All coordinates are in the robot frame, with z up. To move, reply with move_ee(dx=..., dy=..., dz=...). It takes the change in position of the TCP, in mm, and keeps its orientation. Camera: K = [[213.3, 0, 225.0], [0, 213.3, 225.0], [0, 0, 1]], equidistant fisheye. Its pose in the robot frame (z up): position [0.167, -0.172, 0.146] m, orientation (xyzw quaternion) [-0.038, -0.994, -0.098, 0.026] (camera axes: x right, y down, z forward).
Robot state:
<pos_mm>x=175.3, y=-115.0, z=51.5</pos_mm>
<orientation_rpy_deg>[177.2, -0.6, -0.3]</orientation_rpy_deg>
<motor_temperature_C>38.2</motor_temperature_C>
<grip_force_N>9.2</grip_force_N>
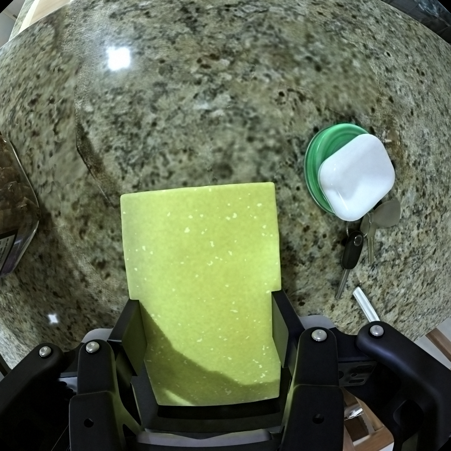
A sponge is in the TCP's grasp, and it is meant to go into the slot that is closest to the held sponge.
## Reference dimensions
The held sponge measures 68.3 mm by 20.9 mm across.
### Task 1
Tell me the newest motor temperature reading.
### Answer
38.2 C

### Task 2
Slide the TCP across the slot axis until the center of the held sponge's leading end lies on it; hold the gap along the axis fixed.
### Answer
move_ee(dx=0.4, dy=0.0, dz=0.3)
